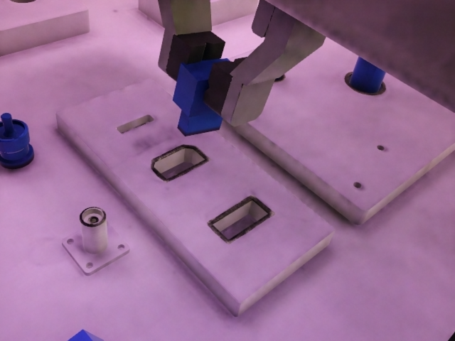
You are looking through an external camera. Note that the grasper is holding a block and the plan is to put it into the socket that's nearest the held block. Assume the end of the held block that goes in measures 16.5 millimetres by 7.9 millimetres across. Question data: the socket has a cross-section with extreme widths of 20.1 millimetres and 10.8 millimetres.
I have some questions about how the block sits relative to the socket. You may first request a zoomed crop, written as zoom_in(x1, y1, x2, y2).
zoom_in(120, 70, 260, 210)
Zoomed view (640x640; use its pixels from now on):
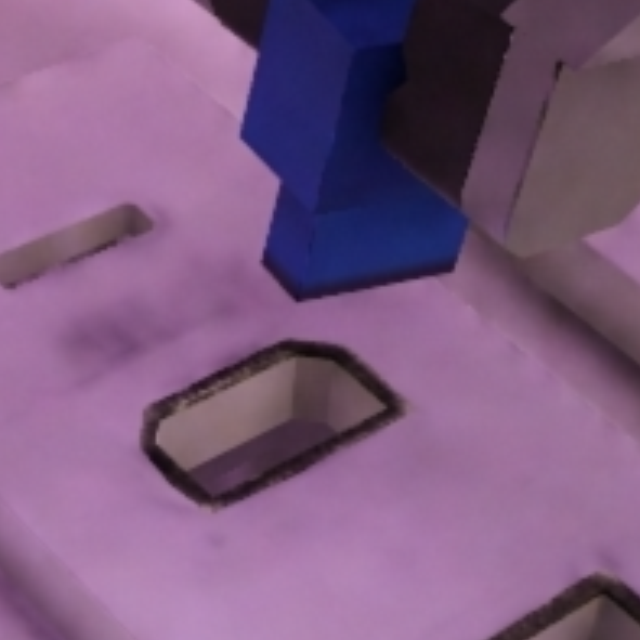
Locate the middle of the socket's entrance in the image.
(267, 415)
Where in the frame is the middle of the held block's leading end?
(352, 261)
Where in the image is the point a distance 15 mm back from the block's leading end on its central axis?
(392, 113)
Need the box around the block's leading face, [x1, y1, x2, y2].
[260, 225, 447, 302]
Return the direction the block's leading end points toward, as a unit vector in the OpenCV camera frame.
[-0.25, 0.75, 0.61]
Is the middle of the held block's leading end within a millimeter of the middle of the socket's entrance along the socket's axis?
No
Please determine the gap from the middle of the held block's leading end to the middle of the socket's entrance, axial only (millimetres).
13 mm
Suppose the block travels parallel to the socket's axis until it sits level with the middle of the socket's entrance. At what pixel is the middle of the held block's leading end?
(340, 375)
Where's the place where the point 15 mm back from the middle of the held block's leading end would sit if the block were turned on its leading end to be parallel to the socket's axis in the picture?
(368, 117)
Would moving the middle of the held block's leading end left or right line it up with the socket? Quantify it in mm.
Left, 6 mm
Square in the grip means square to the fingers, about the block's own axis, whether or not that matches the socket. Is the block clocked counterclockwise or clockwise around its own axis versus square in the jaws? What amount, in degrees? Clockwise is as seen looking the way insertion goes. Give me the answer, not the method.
Clockwise, 9.0 deg
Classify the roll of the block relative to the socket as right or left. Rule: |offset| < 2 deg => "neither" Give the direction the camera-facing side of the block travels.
Left
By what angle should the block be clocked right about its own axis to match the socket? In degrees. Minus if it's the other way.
7.3
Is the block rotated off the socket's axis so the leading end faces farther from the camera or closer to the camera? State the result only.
Closer
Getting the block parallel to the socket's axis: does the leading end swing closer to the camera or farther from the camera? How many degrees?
Farther, 5.0 deg
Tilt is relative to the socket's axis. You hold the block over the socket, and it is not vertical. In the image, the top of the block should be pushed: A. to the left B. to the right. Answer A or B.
A
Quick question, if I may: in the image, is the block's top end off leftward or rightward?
It is off 7.5° rightward.
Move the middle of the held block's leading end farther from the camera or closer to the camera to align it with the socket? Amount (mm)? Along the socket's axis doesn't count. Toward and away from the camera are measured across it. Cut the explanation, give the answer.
Closer, 6 mm
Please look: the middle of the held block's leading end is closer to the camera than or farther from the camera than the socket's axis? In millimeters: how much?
Farther, 6 mm
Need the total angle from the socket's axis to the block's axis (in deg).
9.0 deg
